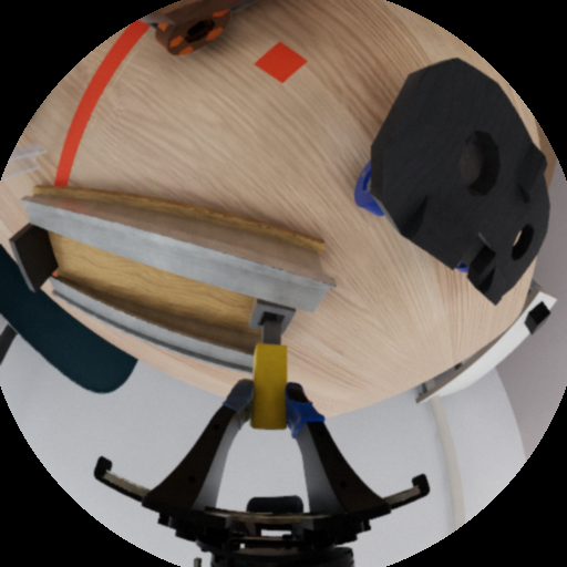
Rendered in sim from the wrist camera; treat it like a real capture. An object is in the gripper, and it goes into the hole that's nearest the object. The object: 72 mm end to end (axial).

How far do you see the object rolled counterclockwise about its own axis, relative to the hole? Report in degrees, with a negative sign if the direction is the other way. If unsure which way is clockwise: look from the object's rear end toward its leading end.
7
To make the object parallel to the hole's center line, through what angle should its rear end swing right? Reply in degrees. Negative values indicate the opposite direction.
1
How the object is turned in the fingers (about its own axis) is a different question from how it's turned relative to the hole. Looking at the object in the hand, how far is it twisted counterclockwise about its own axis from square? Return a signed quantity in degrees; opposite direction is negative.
-5
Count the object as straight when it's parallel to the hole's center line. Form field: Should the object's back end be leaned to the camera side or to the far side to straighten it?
The back end should be leaned 12° to the camera side.
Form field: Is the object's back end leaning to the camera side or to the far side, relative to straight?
The back end leans 12° to the far side.
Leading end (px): [271, 324]
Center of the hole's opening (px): [271, 320]
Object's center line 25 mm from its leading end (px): [269, 357]
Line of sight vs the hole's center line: 51 degrees
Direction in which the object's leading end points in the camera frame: [0.02, -0.79, 0.61]
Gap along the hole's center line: 0.0031 m
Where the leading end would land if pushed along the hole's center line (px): [271, 320]
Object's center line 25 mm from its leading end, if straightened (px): [270, 354]
